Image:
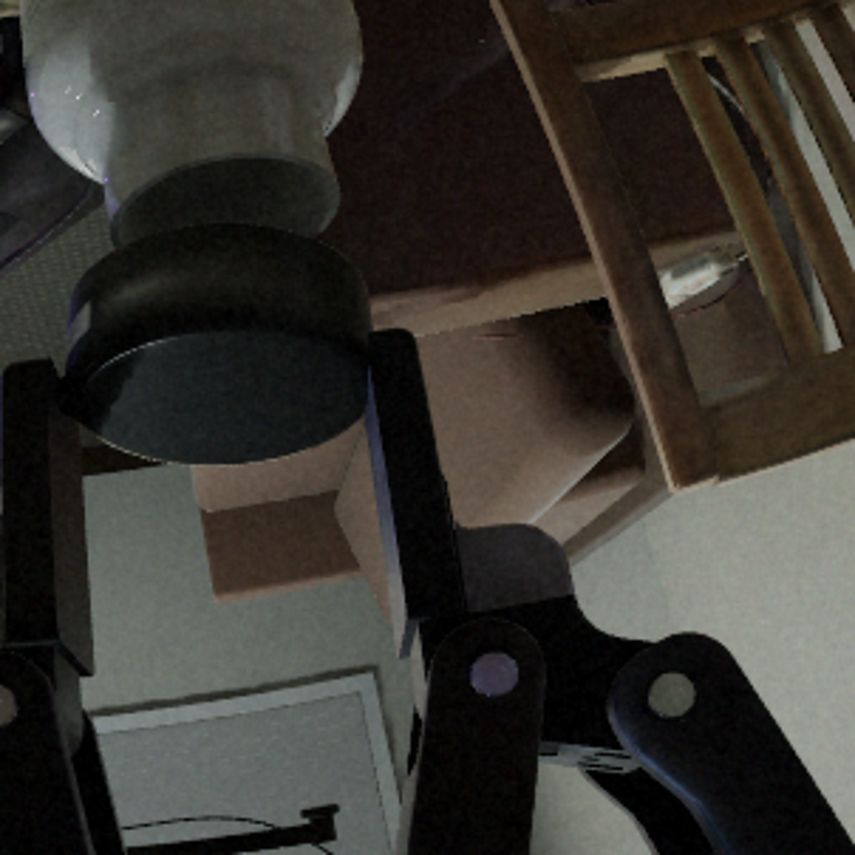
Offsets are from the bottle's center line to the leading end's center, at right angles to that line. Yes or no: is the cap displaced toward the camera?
No
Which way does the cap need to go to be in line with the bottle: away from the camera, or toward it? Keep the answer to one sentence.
It needs to go toward the camera.
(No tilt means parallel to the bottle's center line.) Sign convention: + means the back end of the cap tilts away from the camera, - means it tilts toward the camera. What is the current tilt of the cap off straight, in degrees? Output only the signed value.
-8
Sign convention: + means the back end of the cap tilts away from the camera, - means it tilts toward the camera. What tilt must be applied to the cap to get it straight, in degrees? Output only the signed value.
+8
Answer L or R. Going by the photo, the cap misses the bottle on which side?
L
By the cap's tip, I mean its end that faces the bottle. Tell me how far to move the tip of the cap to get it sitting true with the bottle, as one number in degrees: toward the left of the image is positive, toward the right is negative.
7°
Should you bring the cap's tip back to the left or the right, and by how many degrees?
The left, 7°
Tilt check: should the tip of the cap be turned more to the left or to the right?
left
